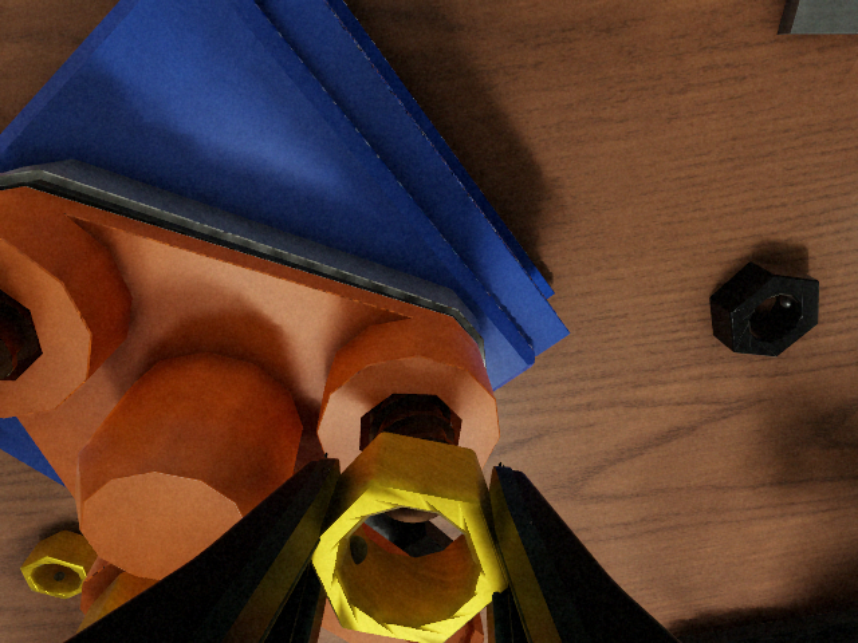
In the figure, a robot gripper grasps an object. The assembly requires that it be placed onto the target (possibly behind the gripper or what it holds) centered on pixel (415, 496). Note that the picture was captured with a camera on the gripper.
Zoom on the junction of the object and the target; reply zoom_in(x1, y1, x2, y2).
zoom_in(270, 333, 580, 643)
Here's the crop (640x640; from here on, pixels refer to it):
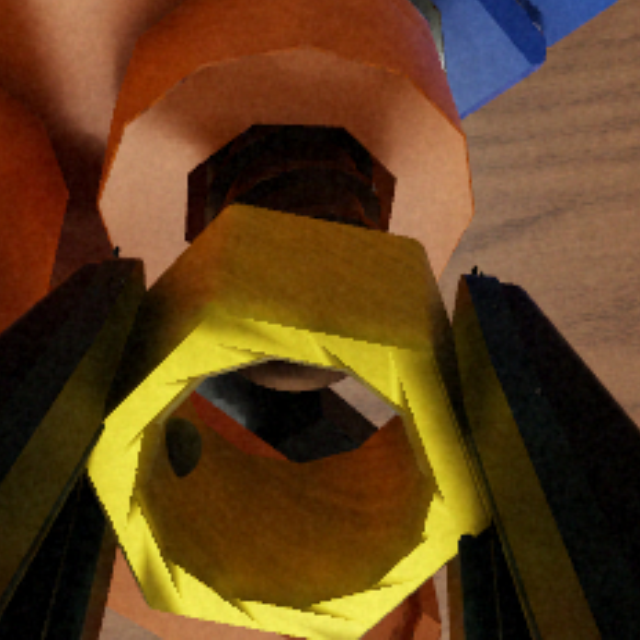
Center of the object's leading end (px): (294, 357)
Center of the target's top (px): (301, 336)
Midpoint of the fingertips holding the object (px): (297, 326)
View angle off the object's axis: 36°
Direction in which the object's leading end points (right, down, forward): [0.02, -0.27, 0.96]
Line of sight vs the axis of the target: 47°
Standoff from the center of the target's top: 5 mm
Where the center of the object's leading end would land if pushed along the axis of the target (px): (292, 319)

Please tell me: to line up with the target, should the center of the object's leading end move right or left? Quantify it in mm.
1 mm right

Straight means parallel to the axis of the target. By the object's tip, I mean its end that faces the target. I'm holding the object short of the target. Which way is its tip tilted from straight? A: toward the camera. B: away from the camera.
B

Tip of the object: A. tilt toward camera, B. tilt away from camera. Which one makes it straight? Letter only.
A

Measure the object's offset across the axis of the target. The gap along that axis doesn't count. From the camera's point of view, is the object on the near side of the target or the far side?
The near side.

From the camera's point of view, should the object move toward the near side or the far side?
Toward the far side.

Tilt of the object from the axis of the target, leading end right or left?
Right
